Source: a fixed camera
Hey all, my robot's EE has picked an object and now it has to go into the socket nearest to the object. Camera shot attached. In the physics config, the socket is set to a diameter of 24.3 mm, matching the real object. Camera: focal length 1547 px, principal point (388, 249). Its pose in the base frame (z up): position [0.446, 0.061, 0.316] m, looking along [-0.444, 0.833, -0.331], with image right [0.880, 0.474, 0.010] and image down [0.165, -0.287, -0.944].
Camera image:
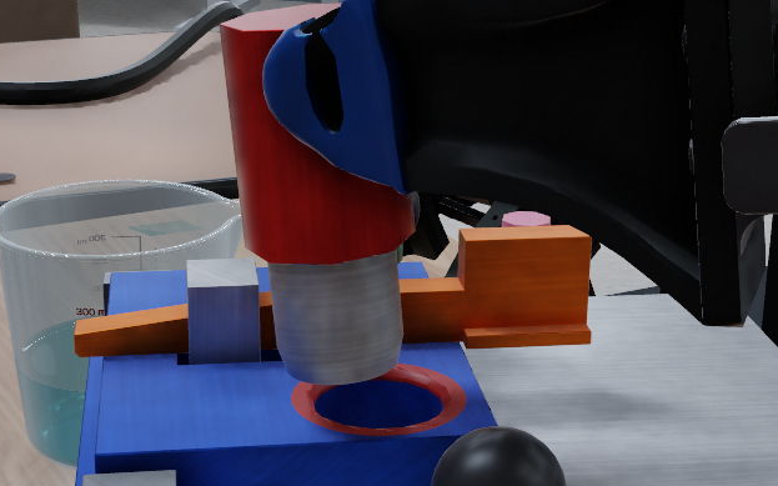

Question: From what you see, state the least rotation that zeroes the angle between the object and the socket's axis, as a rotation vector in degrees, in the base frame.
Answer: [0, 6, 0]

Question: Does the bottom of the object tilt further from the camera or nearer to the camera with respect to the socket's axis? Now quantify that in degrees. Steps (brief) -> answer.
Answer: If it were straight, the object would be seen about 66° from end-on
It's seen about 69° from end-on
Its upper end leans 69 - 66 = 3° further from the camera, so its bottom points nearer to the camera
So: Nearer, 3°

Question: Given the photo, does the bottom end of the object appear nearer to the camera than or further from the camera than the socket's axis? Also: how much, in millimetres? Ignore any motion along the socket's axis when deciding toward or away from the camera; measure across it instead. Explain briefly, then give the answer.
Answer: Bottom at (342, 364), socket at (378, 397)
Gap along the axis ≈ 9.7 mm
Pushed straight in, it lands at (342, 413)
Its miss has a component of 16.6 px nearer to the camera
Scale that way ≈ 2.29 px/mm
Offset = 16.6 / 2.29 = 7.2 mm
So: Nearer, 7.2 mm

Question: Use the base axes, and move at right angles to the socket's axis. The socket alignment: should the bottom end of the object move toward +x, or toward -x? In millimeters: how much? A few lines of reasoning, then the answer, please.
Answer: Move to the right ≈ 6.7 mm, along [0.87, 0.49, 0.00]
Move further from the camera ≈ 7.2 mm, along [-0.49, 0.87, 0.00]
x: 6.7 × 0.87 + 7.2 × -0.49 = 2.3 mm
So: +x, 2.3 mm

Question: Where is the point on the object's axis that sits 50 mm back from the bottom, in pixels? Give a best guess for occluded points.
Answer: (315, 93)

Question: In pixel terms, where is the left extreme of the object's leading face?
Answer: (285, 369)

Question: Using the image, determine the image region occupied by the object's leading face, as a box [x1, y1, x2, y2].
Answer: [285, 344, 400, 386]

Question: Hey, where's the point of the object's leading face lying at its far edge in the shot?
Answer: (343, 344)

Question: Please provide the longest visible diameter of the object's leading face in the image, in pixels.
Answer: 116 px

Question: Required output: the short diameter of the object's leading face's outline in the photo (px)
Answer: 41 px

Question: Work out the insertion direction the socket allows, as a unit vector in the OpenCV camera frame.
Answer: [-0.01, 0.94, 0.33]

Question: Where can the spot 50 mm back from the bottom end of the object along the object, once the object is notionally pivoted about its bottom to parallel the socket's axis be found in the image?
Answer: (342, 95)
